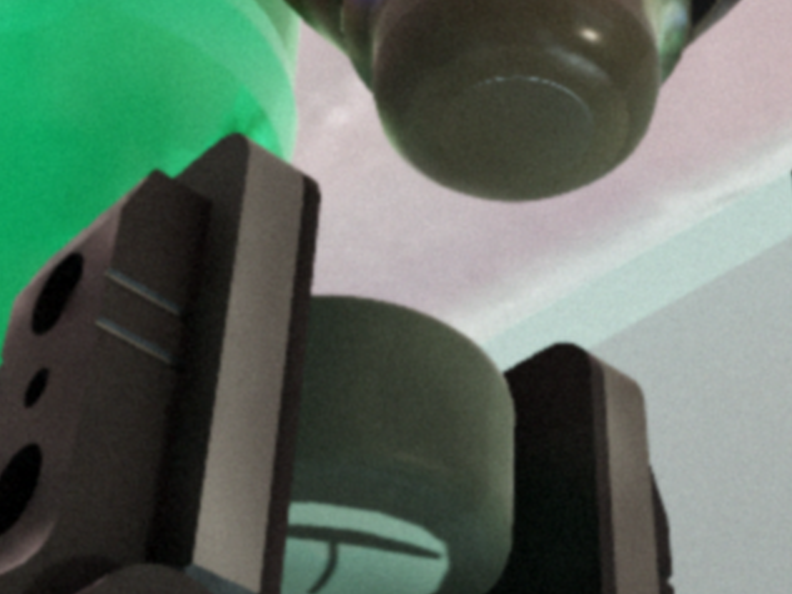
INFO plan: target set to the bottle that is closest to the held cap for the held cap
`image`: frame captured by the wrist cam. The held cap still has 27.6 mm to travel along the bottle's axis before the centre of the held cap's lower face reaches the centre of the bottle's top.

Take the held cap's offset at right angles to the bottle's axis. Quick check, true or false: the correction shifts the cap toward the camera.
True
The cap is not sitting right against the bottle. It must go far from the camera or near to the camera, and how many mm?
Near to the camera, by 2.8 mm.
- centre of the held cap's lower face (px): (336, 398)
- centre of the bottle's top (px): (514, 134)
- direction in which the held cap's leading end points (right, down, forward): [0.06, -0.81, 0.59]
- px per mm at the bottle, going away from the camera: 7.9
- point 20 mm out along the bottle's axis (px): (515, 309)
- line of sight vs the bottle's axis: 45 deg
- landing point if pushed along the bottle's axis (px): (355, 152)
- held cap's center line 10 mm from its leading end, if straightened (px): (328, 503)
